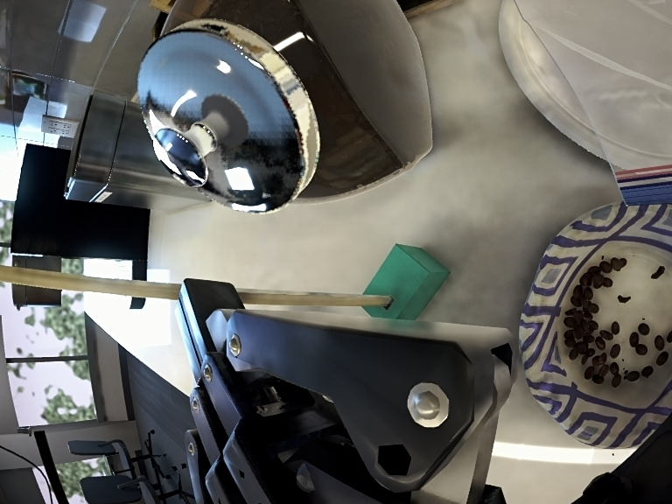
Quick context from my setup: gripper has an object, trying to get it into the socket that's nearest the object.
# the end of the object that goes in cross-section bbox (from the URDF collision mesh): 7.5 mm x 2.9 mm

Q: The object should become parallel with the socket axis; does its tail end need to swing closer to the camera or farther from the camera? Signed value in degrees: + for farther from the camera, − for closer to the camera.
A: -4
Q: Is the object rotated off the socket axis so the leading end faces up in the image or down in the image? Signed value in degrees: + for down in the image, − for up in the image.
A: 5
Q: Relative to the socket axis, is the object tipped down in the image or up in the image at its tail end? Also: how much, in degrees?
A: 5 degrees up
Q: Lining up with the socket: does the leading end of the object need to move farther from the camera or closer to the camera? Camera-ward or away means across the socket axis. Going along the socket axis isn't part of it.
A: farther
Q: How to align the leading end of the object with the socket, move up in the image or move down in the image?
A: down
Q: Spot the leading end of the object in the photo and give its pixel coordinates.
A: (387,301)
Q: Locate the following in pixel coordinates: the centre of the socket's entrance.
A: (388,302)
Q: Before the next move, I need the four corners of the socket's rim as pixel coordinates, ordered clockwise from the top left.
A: (389,294), (394,299), (386,310), (381,305)
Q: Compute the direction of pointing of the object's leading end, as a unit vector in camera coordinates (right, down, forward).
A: [0.68, 0.12, 0.72]
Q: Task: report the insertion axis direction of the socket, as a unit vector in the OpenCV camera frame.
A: [0.62, 0.06, 0.78]
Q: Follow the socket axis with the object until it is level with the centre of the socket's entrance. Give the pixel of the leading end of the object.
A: (390,300)
